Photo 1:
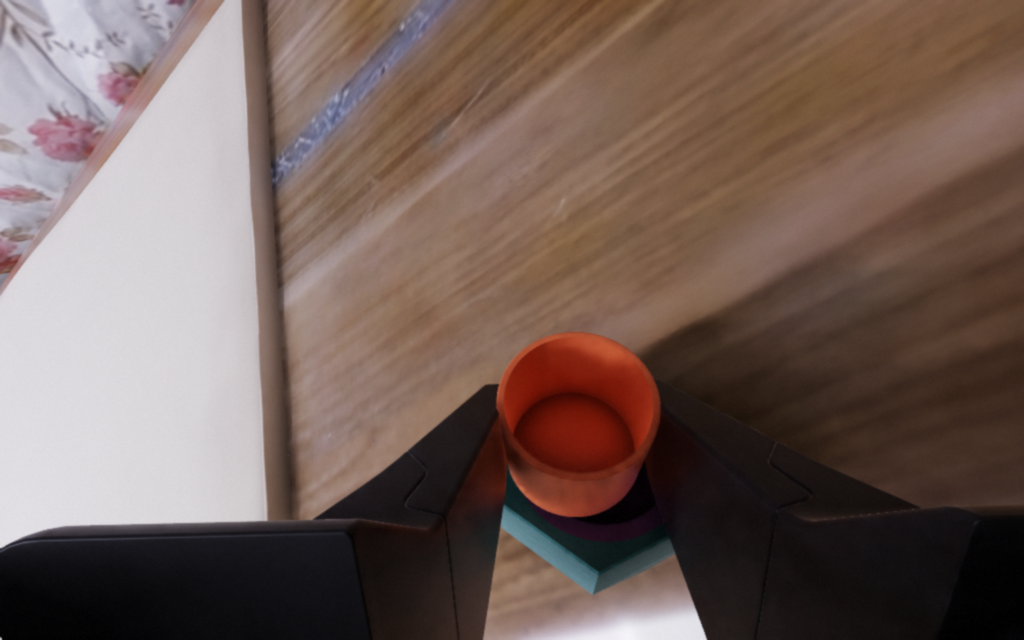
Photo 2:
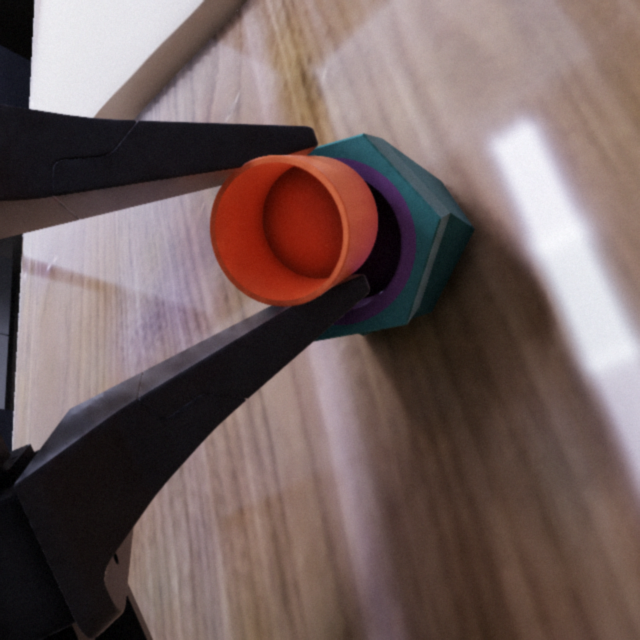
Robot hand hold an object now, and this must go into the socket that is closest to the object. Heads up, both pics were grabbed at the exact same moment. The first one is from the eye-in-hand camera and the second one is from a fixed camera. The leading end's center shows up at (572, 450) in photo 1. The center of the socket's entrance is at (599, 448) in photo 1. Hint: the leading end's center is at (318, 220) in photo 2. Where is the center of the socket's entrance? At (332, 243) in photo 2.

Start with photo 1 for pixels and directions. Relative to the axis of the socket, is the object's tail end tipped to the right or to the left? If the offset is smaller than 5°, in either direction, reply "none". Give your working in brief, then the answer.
Leading end at (572, 450)
20 mm back along its center line: (576, 411)
If it were straight, that would be at (574, 407)
The difference has a component of 2.3 px to the right
At about 5.47 px/mm, that's 2.3 / 5.47 = 0.4 mm
Its tail end leans asin(0.4 / 20) = 1° that way, so its leading end points to the left
Answer: none

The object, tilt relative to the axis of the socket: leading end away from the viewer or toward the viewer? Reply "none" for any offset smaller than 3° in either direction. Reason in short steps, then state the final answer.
If it were straight, the object would be seen about 23° from end-on
It's seen about 21° from end-on
Its tail end leans 23 - 21 = 2° toward the viewer, so its leading end points away from the viewer
Answer: none

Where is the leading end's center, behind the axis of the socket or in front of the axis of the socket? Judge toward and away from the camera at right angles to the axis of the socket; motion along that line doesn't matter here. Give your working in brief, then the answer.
Photo 1: leading end at (572, 450), socket at (599, 448)
Photo 2: leading end at (318, 220), socket at (332, 243)
Let g be the gap along the axis, d the offset away from photo 1's camera, and s the offset to the right in photo 1
s ≈ -5.7 mm
In photo 1 it looks -1.5 mm out along the axis: 0.39 g + 0.92 d + 0.06 s = -1.5
In photo 2 it looks 1.1 mm out along the axis: 0.29 g - 0.94 d + 0.21 s = 1.1
Solving: g = 1.6 mm, d = -1.9 mm
Answer: in front

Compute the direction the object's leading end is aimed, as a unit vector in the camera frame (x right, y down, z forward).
[0.05, 0.56, 0.82]

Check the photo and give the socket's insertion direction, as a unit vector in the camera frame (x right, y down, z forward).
[0.07, 0.59, 0.80]

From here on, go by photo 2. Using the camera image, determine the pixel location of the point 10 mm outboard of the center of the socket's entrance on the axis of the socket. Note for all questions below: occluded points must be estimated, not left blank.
(319, 248)

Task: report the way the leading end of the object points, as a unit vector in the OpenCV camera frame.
[0.31, -0.24, 0.92]

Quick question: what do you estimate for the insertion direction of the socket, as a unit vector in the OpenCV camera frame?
[0.29, -0.22, 0.93]

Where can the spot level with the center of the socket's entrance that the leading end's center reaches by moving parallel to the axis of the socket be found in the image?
(320, 220)

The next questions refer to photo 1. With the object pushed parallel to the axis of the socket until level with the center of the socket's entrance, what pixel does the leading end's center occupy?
(571, 453)
